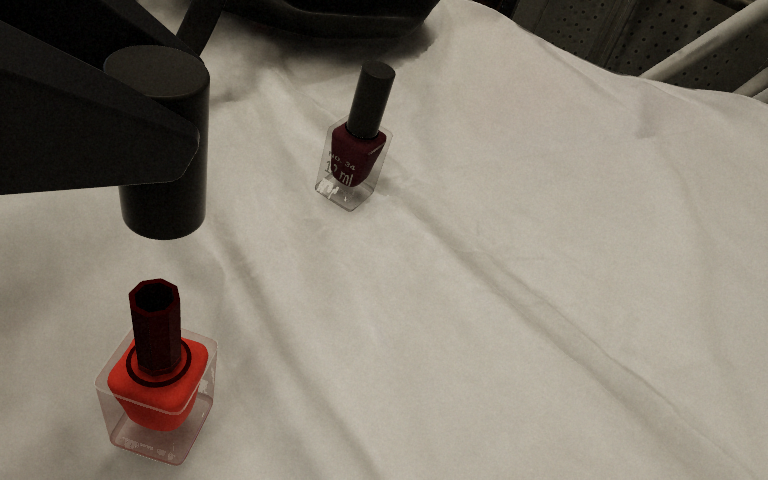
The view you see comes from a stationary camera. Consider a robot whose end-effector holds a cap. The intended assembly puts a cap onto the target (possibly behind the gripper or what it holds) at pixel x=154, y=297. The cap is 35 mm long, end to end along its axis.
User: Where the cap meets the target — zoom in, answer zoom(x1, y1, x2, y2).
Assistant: zoom(0, 0, 440, 440)
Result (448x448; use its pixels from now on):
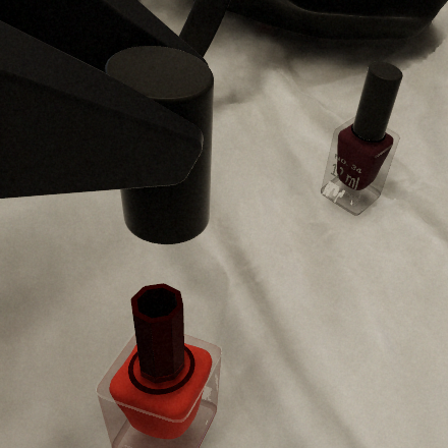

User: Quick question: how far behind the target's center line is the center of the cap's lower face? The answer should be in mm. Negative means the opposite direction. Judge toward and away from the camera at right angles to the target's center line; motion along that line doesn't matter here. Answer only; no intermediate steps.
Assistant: -2

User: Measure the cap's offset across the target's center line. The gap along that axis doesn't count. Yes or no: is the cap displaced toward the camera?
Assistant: Yes

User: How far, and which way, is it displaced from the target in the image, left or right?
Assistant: 3 mm right

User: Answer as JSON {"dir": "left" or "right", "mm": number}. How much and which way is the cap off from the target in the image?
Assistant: {"dir": "right", "mm": 3}

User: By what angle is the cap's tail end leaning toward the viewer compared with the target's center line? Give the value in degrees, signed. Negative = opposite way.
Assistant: 0
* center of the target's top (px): (157, 302)
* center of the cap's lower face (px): (168, 216)
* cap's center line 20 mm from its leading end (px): (164, 140)
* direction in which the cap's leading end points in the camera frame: [-0.26, 0.67, 0.70]
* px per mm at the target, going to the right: 4.3
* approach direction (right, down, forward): [-0.26, 0.67, 0.69]
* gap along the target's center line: 33 mm
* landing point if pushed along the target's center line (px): (172, 307)
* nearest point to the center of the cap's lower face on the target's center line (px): (150, 209)
